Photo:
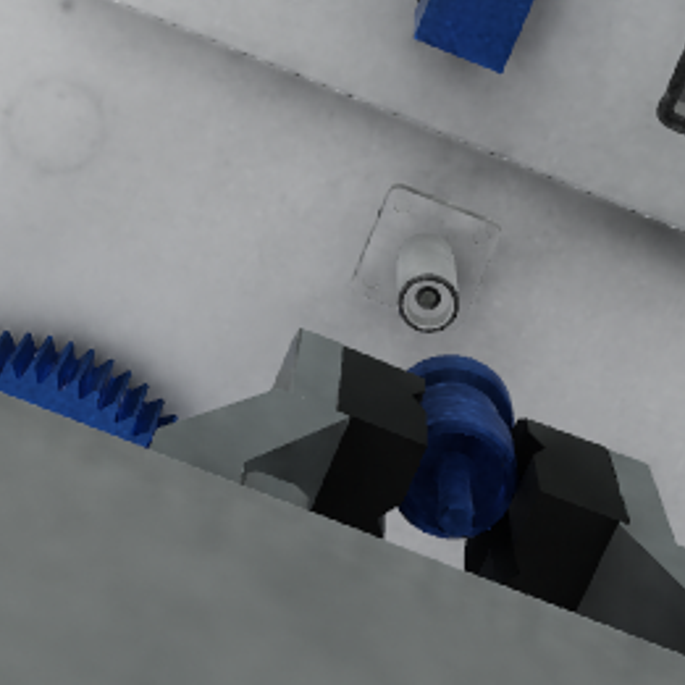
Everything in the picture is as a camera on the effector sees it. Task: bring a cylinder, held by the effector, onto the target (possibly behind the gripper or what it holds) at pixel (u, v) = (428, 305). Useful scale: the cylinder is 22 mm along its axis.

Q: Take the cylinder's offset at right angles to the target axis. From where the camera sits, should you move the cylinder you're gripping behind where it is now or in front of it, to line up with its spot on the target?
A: In front
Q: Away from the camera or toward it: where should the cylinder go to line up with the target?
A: Toward it
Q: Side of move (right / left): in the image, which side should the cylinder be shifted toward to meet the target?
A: Left
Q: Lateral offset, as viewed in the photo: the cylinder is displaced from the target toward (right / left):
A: Right
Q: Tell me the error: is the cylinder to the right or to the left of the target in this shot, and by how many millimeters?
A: To the right, 1.8 millimeters
